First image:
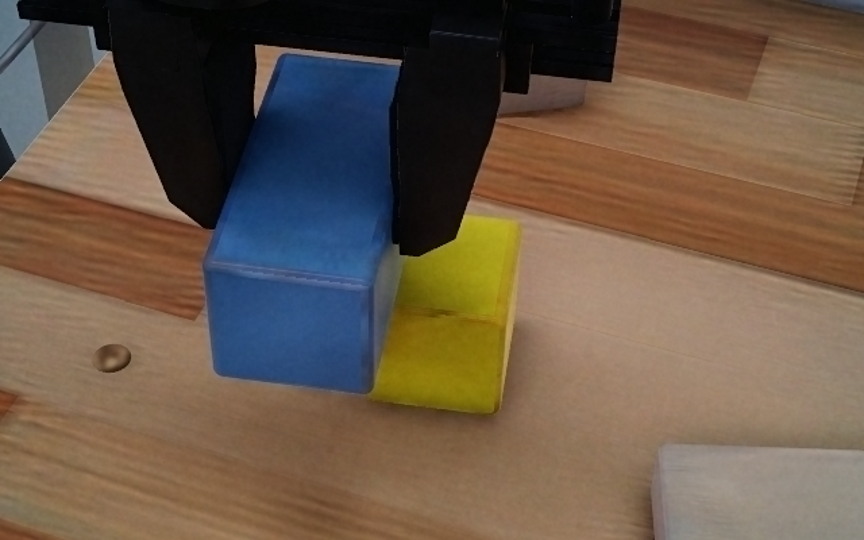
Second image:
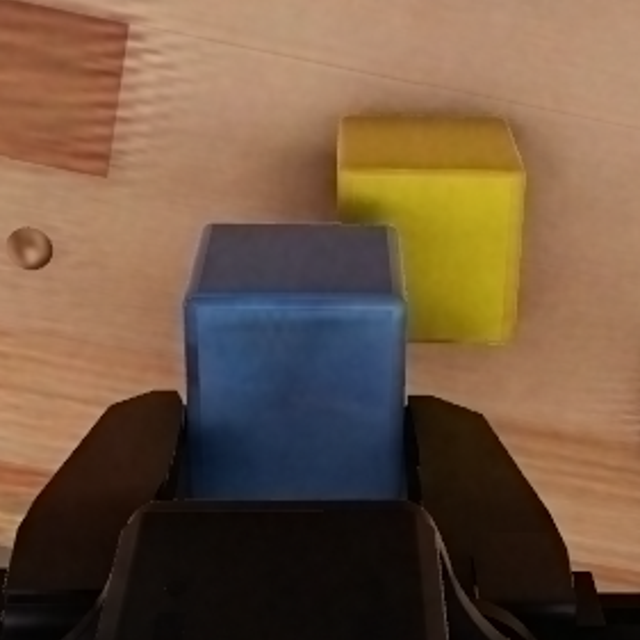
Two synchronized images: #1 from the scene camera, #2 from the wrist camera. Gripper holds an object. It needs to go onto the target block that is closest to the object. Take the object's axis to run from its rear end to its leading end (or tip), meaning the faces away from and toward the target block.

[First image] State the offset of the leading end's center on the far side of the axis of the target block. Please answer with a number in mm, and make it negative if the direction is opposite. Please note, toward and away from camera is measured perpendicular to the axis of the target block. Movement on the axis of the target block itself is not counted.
-15.0
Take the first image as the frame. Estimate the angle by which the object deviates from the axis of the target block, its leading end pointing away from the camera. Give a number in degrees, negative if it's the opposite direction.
-0.3
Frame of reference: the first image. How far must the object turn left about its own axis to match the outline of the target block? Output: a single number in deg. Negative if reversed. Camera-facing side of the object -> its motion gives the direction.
0.2
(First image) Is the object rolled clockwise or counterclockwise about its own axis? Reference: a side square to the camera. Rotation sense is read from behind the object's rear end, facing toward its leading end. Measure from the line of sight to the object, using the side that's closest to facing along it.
clockwise
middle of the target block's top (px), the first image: [443, 260]
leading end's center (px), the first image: [325, 271]
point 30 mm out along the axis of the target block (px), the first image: [445, 147]
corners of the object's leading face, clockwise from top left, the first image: [285, 160], [425, 177], [372, 399], [211, 378]
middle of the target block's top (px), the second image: [429, 261]
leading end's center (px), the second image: [300, 401]
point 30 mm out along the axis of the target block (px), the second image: [441, 345]
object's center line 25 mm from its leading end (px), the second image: [296, 486]
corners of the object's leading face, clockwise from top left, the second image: [200, 219], [398, 221], [389, 562], [213, 562]
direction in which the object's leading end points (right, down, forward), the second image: [-0.03, -0.42, 0.91]
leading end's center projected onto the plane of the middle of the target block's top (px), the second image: [303, 366]
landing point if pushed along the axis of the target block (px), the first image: [327, 314]
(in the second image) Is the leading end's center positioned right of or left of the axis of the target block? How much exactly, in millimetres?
left, 21.0 mm
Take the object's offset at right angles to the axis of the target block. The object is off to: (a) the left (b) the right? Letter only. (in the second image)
a
